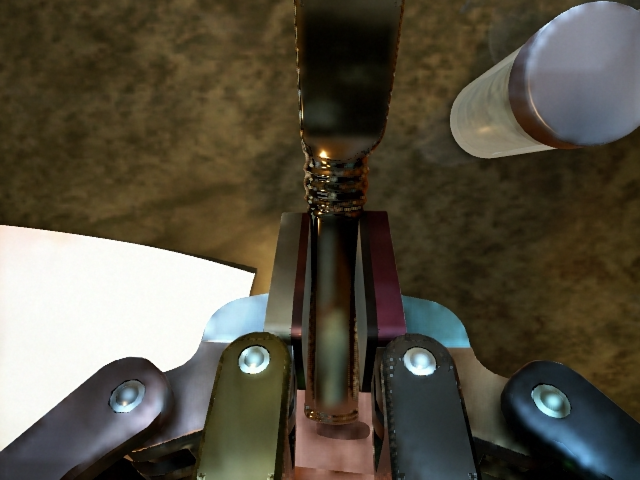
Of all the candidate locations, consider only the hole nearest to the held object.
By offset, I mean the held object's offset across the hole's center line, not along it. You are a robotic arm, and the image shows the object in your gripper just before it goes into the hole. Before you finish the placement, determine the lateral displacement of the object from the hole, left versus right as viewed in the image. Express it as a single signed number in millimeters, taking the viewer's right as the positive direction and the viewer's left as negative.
-4.5 mm

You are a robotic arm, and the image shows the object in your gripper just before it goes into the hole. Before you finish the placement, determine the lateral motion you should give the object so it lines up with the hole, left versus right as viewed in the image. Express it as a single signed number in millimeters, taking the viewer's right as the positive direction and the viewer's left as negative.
+4.5 mm

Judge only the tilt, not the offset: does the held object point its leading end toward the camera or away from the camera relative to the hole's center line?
Away

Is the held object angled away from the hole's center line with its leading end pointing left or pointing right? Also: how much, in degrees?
Left, 1 degree

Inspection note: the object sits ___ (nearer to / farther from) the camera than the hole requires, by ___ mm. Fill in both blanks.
Nearer to, 2.3 mm

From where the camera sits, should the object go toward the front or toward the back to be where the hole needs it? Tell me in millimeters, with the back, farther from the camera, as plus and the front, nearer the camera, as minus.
+2.3 mm
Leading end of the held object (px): (331, 415)
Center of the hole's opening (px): (342, 428)
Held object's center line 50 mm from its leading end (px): (332, 333)
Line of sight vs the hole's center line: 38 degrees
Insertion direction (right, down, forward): [0.02, 0.89, 0.45]
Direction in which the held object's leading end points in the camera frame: [0.01, 0.79, 0.61]
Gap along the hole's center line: 10.7 mm
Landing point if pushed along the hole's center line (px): (331, 433)
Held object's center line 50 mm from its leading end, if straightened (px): (329, 313)
